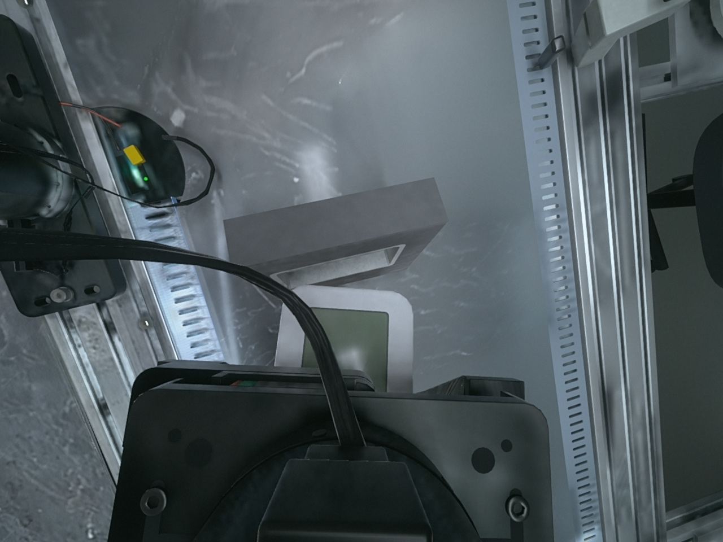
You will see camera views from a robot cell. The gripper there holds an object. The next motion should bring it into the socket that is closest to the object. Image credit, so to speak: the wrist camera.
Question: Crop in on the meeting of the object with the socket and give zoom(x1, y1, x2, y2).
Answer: zoom(220, 130, 450, 360)
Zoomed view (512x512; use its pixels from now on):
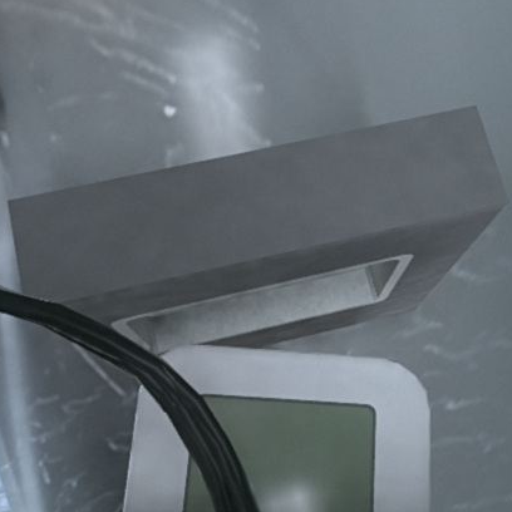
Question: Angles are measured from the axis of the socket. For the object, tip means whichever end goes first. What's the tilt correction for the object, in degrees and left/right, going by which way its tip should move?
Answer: 17° left
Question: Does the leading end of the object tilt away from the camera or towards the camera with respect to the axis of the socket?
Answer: Away
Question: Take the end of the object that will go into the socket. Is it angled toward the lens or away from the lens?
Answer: Away from the lens
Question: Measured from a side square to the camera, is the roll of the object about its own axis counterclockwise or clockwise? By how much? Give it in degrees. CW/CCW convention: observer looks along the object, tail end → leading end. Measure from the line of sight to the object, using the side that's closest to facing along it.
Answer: 1° clockwise
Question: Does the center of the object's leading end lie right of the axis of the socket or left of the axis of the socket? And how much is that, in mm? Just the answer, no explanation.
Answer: 1.9 mm right
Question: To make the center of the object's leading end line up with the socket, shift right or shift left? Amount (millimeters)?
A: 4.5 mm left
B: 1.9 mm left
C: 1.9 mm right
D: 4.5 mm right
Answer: B
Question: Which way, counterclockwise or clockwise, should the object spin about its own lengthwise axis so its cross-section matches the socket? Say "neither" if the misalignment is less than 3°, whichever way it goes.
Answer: neither
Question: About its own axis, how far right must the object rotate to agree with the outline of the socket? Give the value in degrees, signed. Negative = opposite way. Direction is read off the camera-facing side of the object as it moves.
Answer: -1
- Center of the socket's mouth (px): (267, 309)
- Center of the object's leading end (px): (287, 366)
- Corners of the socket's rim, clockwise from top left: (122, 321), (402, 257), (376, 301), (156, 352)
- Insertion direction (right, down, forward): [-0.25, -0.95, 0.21]
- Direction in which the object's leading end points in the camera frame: [0.05, -0.96, 0.29]
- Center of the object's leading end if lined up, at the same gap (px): (281, 368)
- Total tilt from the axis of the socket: 18°
